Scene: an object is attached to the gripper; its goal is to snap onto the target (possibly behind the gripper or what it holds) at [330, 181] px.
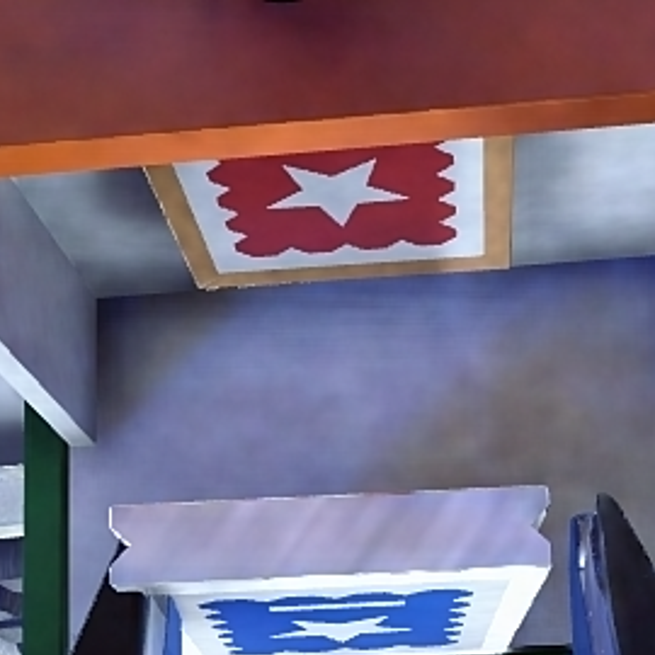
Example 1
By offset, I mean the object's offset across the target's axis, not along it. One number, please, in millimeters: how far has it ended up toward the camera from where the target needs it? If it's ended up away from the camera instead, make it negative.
-5 mm
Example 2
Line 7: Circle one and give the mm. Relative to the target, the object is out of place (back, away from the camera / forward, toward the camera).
Back, away from the camera, 5 mm
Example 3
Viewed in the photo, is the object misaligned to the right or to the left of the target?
Left
